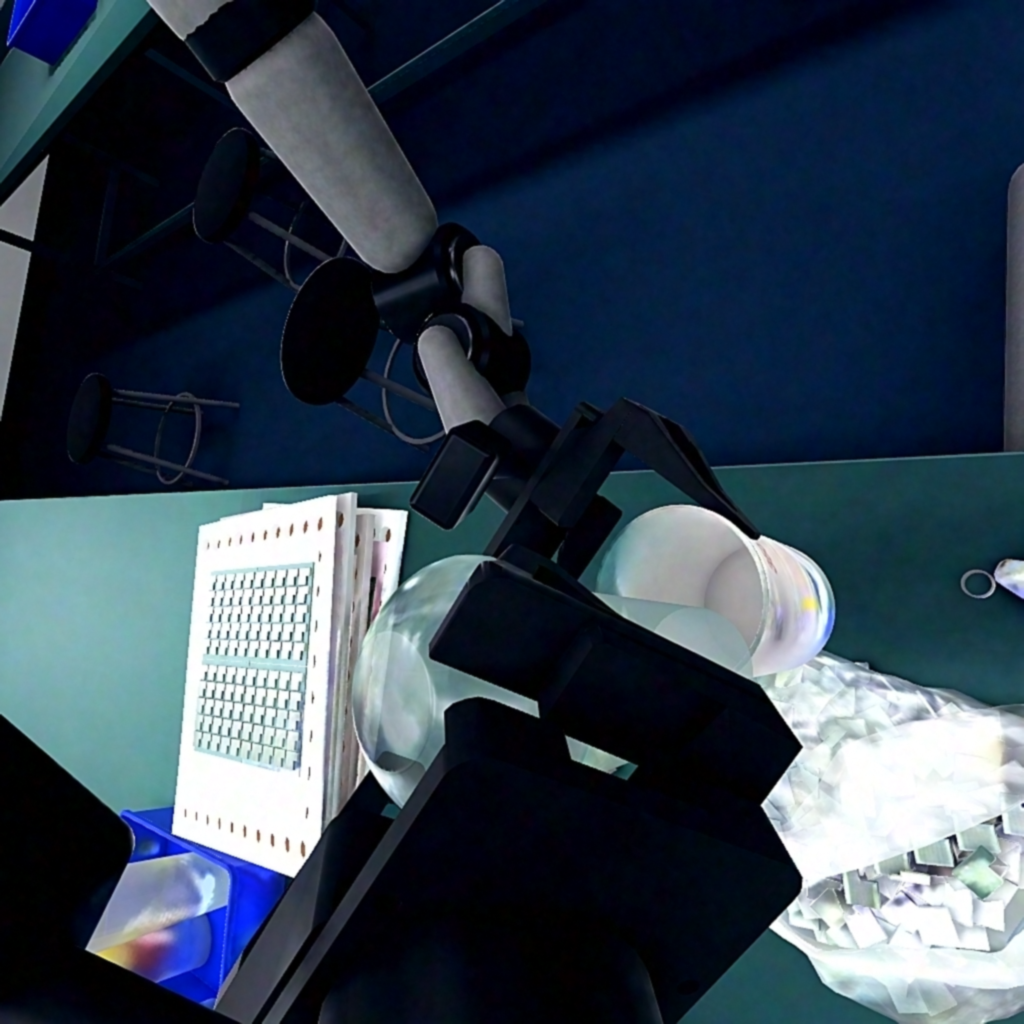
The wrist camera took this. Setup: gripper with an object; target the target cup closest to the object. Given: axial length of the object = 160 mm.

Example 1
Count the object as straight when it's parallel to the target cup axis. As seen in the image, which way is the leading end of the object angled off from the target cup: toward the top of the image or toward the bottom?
top
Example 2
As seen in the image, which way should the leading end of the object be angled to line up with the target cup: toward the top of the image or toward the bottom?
bottom
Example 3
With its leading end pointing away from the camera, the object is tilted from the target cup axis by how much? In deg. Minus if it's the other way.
-6
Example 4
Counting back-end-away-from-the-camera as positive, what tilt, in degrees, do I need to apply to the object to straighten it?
-6 degrees
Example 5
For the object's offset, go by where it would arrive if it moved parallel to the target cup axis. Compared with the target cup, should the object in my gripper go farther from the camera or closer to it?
It should go farther from the camera.
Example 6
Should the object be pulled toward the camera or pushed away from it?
pushed
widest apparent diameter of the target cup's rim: 180 px
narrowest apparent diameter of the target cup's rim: 164 px
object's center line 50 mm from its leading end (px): [628, 674]
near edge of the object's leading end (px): [753, 671]
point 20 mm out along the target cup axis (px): [652, 594]
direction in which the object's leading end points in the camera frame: [0.71, 0.10, 0.69]
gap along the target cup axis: 9.1 mm
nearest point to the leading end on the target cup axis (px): [664, 596]
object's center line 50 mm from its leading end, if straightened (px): [639, 670]
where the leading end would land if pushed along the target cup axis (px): [705, 666]
